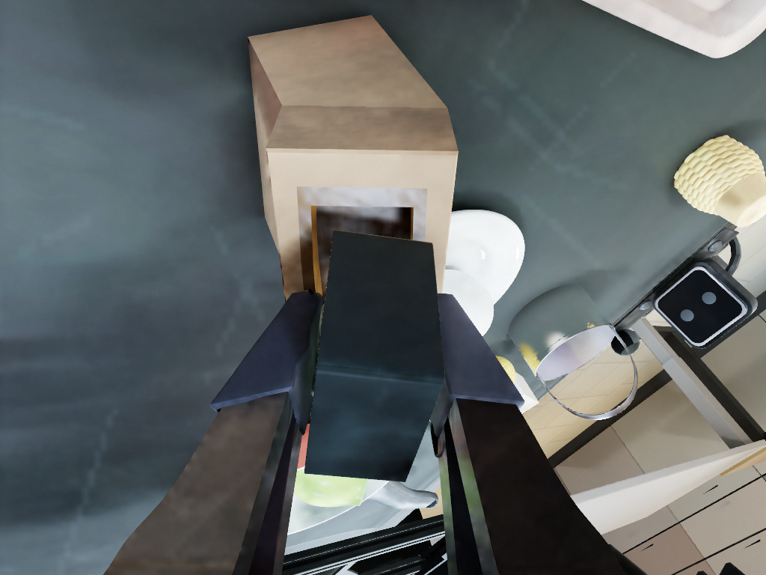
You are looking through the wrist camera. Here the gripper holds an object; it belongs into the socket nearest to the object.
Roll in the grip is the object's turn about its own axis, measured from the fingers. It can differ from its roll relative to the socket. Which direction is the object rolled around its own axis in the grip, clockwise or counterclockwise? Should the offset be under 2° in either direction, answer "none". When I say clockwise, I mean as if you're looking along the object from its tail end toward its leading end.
Clockwise
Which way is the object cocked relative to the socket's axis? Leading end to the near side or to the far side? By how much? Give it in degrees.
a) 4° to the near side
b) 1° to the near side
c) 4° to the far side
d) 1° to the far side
a
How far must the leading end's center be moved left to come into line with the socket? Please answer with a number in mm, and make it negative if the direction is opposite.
2
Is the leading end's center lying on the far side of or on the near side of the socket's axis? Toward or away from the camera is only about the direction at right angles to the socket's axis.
Far side
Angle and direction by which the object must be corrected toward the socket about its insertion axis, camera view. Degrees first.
8° counterclockwise
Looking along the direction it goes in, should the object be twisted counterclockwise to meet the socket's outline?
Yes.
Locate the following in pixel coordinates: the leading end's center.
[371, 294]
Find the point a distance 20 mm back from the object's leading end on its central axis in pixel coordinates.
[368, 362]
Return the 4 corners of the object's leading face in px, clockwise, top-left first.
[333, 226], [432, 239], [401, 349], [319, 340]
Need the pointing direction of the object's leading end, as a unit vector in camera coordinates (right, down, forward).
[0.01, -0.69, 0.73]
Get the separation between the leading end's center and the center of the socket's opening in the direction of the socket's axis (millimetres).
5
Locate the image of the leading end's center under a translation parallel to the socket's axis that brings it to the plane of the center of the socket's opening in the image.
[371, 281]
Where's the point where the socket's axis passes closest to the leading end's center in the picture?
[362, 289]
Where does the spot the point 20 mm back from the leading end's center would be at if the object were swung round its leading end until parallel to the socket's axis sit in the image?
[369, 357]
